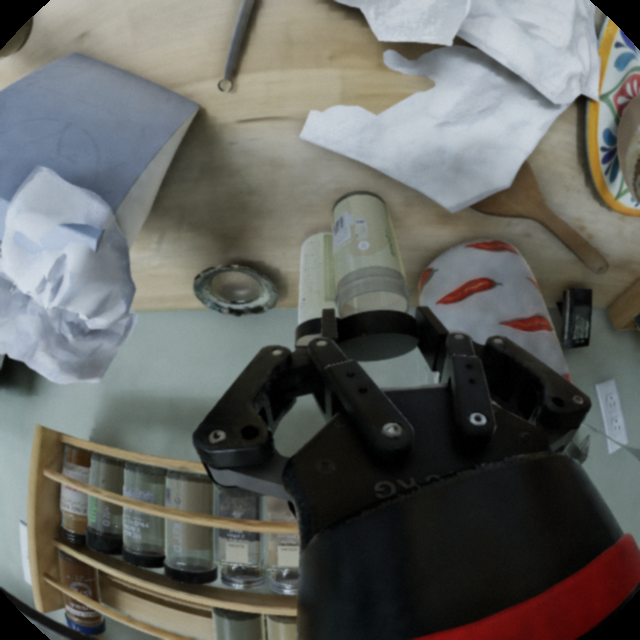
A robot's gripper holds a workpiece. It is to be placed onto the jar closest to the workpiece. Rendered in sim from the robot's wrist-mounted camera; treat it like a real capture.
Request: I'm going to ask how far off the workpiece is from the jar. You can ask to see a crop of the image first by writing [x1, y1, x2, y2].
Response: [310, 260, 450, 400]
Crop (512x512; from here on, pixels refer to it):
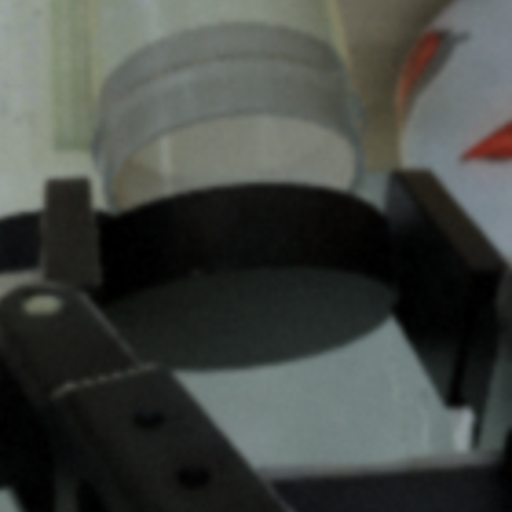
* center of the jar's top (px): (236, 187)
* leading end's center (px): (232, 252)
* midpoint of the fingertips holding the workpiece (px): (236, 221)
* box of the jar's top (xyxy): [100, 108, 368, 250]
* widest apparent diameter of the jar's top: 271 px
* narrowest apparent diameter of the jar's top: 140 px
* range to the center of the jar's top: 18.4 cm
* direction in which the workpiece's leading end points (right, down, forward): [-0.03, -0.91, 0.42]
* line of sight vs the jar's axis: 59 degrees
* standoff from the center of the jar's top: 14.7 mm
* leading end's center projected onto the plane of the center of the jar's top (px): (223, 176)
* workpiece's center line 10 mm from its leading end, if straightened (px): (238, 308)
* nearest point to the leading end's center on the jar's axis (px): (245, 262)

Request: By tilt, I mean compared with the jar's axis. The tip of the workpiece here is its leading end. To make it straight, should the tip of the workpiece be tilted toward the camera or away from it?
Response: The tip should be tilted 5° away from the camera.

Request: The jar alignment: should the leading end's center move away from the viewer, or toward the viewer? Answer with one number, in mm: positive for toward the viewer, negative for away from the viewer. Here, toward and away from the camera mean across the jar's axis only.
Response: -4.0

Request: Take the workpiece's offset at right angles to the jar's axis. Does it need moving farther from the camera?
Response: Yes.

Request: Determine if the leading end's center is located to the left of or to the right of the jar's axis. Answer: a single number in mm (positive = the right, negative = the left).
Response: -1.9

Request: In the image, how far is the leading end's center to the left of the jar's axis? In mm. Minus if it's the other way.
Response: +1.9
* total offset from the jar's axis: 4.5 mm
